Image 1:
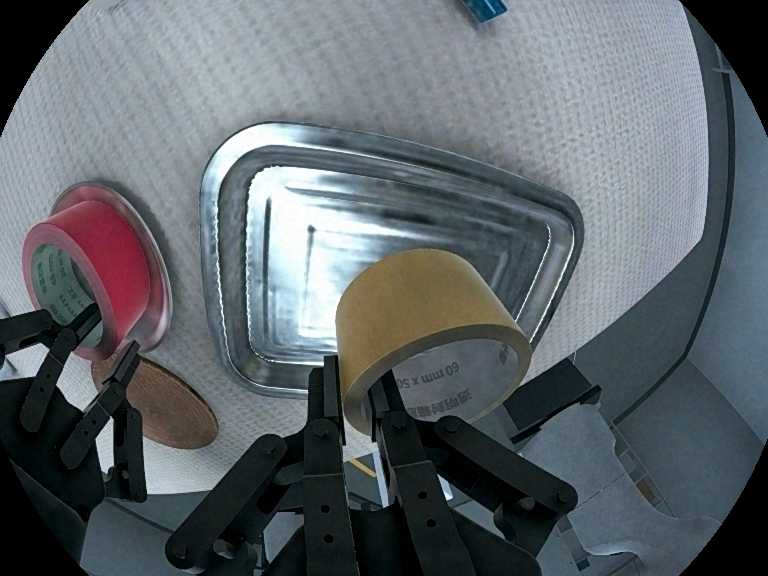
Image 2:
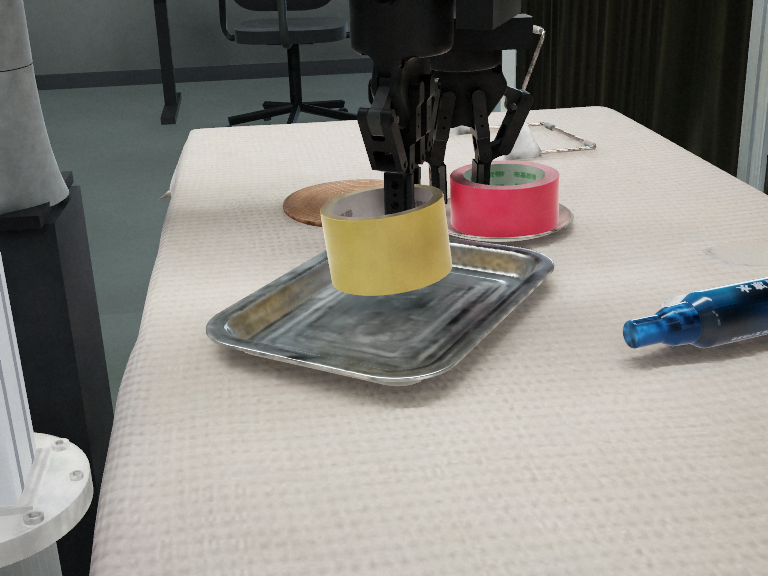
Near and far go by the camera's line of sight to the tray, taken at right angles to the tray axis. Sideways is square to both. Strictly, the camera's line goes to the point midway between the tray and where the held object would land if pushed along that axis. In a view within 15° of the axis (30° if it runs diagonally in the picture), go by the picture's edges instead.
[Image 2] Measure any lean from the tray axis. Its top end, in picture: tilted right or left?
left
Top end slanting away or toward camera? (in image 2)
away
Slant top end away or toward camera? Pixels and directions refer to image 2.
toward
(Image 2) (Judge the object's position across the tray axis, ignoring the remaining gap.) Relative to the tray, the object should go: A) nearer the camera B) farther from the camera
A
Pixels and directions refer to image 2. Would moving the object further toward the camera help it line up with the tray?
Yes
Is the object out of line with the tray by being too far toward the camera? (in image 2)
No
